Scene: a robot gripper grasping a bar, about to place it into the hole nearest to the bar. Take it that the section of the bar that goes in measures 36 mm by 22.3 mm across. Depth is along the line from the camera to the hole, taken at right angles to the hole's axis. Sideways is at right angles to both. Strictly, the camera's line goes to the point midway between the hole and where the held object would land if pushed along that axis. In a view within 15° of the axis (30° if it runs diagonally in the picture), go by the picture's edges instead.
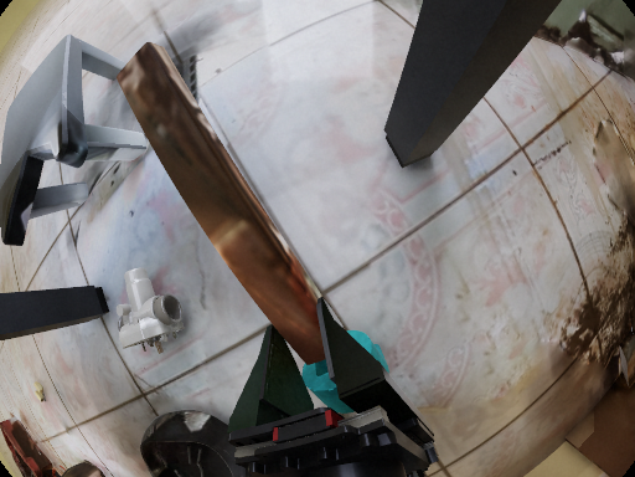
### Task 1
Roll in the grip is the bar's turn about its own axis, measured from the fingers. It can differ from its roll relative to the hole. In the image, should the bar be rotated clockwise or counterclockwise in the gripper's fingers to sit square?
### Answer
counterclockwise
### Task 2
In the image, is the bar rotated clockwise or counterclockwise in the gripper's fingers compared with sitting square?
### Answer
clockwise
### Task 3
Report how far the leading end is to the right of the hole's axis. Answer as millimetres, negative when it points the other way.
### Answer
0
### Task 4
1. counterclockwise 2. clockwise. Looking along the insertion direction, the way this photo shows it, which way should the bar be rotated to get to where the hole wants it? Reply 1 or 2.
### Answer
1
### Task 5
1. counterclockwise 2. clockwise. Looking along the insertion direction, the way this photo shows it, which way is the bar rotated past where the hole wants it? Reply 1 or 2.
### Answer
2
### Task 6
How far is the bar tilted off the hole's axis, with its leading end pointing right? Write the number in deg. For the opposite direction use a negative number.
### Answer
0
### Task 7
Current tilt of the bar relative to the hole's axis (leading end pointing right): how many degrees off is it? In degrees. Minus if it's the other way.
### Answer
0
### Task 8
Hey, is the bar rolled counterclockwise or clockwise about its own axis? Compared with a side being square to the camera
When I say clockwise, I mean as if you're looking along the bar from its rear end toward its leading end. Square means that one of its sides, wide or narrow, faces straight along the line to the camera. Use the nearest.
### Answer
Clockwise
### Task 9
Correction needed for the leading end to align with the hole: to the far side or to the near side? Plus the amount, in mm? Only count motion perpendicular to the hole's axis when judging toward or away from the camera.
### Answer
Far side, 7 mm
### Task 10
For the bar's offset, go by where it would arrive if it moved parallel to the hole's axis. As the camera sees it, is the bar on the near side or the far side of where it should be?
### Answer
the near side
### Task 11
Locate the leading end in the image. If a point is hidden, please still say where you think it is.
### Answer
x=327, y=348
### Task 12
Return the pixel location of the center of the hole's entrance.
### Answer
x=334, y=358
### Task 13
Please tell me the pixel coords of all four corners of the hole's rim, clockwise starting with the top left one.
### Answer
x=314, y=359, x=351, y=339, x=357, y=356, x=316, y=377
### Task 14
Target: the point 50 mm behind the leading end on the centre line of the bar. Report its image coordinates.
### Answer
x=290, y=300
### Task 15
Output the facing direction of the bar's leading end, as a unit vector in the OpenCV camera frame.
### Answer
[0.52, 0.82, 0.25]
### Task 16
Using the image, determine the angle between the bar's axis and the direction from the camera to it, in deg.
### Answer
55°
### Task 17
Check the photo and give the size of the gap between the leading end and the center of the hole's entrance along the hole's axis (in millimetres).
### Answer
17 mm
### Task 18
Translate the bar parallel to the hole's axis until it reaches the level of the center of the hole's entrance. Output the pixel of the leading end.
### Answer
x=338, y=362
